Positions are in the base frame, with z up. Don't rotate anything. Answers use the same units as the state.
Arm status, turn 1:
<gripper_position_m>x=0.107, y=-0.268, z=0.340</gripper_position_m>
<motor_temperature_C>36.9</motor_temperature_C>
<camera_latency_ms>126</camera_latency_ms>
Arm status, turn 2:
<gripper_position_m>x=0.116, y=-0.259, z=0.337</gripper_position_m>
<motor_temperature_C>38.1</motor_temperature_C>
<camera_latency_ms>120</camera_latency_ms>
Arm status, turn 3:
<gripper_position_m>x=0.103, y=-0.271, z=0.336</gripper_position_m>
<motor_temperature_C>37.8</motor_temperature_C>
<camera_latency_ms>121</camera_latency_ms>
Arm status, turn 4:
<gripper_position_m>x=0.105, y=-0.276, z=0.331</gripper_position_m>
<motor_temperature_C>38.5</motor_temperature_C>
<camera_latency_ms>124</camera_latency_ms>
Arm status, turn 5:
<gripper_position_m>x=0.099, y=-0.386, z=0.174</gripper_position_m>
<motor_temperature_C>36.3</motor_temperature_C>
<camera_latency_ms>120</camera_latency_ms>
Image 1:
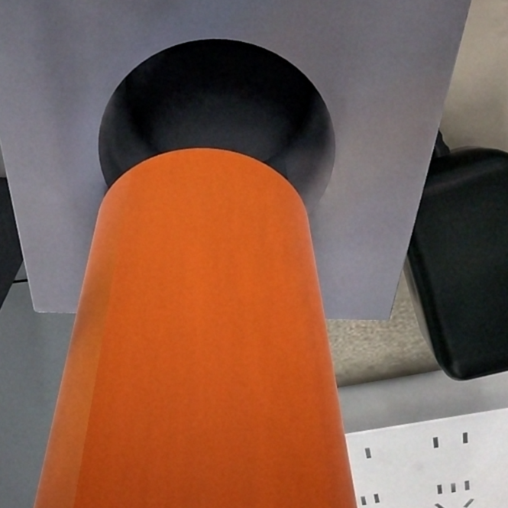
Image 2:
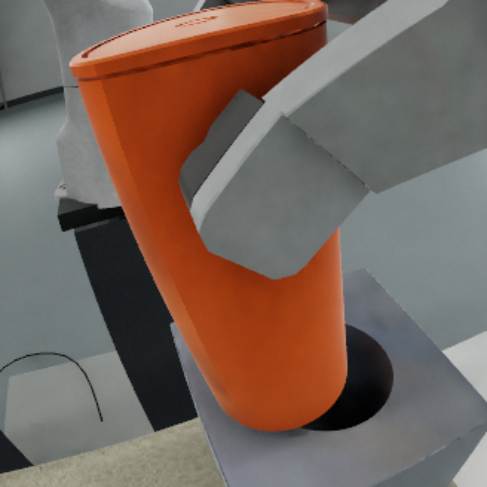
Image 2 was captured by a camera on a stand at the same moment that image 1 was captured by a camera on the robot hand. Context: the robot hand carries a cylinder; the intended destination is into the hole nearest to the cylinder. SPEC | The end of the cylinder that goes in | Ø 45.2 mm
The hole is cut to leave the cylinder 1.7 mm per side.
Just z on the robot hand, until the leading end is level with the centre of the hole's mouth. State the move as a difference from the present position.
x=0.000, y=0.000, z=-0.005
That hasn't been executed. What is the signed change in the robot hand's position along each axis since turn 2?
x=-0.017, y=-0.127, z=-0.163
